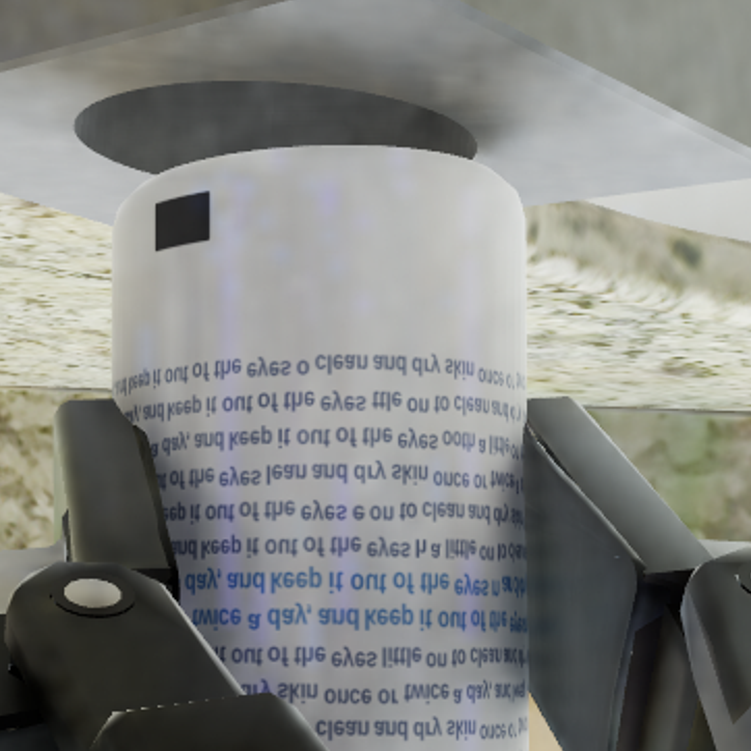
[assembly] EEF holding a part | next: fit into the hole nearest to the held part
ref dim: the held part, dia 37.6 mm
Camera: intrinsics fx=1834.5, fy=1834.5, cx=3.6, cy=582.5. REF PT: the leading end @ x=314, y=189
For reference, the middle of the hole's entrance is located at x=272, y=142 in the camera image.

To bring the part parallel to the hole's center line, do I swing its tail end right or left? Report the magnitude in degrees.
Left, 5 deg
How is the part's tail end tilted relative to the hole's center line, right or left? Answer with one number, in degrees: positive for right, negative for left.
+5
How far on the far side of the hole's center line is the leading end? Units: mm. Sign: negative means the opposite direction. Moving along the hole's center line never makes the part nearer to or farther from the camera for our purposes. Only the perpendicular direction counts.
-5.5
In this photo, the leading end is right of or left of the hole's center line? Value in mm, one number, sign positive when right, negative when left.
+4.4
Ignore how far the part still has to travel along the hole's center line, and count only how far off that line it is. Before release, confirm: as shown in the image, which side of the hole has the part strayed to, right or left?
Right
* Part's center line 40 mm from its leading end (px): x=315, y=621
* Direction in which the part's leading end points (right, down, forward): [0.01, -1.00, 0.04]
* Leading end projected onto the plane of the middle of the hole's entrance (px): x=320, y=129
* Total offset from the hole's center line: 7.0 mm
